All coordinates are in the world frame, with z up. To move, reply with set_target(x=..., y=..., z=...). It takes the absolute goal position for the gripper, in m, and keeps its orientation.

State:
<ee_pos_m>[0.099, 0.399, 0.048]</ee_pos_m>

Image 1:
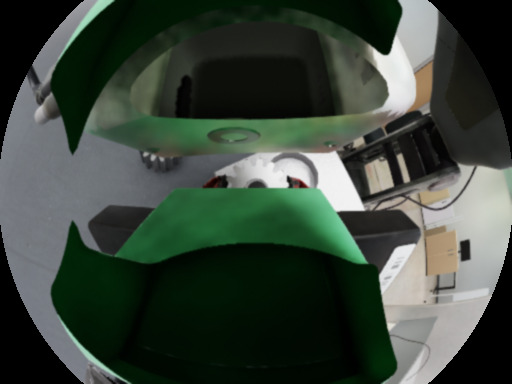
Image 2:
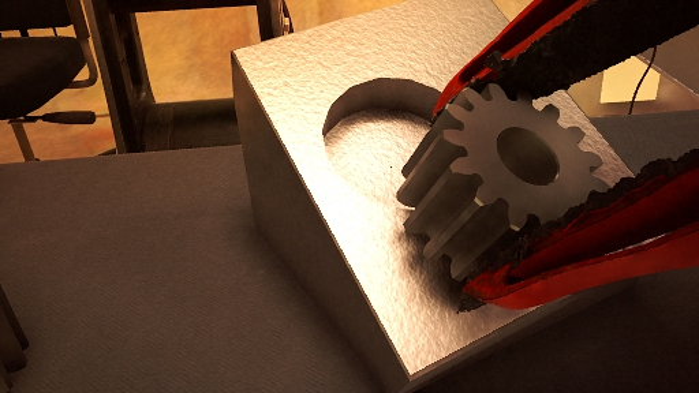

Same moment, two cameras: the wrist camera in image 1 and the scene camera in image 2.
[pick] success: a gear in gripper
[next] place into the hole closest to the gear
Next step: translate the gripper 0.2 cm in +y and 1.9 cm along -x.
set_target(x=0.080, y=0.401, z=0.048)
